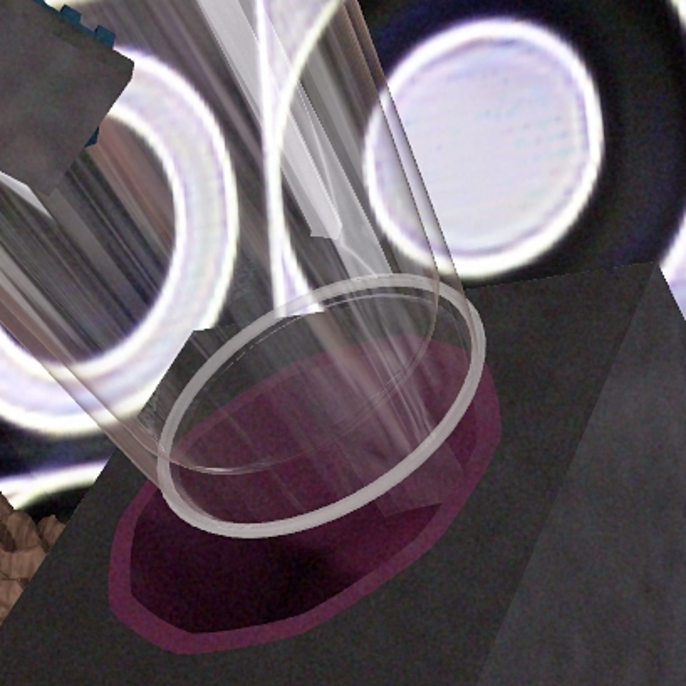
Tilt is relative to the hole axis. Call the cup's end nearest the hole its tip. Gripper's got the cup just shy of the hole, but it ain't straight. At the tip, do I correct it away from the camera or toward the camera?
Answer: Toward
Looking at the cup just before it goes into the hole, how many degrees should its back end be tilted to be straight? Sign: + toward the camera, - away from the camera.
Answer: -4°
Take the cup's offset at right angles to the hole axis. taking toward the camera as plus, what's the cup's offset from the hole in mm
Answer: +6 mm
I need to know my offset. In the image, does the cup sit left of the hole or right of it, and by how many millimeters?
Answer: Right of it, 9 mm
